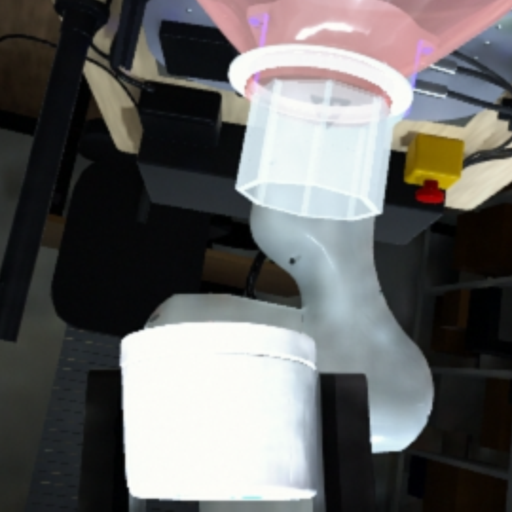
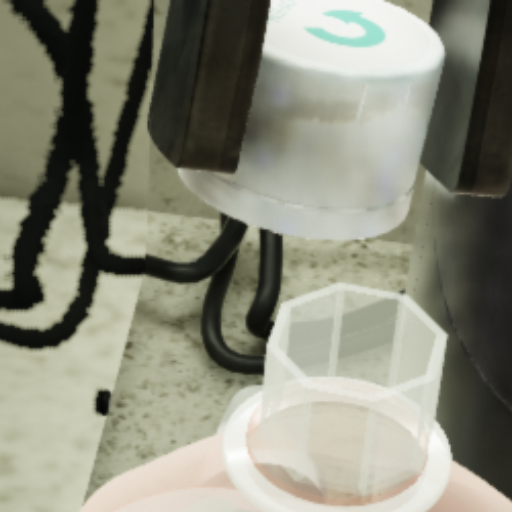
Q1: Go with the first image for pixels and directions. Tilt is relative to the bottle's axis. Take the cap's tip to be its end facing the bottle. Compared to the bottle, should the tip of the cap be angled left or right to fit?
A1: Right.
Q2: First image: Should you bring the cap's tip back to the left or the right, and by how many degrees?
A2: The right, 10°
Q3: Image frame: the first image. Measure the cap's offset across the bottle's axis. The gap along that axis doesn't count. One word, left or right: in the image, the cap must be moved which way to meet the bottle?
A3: right
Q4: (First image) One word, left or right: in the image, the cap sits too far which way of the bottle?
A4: left
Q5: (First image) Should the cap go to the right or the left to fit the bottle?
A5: It should go to the right.
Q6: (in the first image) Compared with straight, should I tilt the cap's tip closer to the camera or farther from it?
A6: Closer to the camera.
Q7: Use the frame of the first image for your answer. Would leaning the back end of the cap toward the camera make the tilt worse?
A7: Yes
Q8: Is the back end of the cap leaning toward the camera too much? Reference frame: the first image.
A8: Yes
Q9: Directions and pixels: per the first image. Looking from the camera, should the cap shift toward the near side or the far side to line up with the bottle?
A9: Far side
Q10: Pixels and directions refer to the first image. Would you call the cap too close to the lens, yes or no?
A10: Yes
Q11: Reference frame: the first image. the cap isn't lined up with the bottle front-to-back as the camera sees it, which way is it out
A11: forward, toward the camera
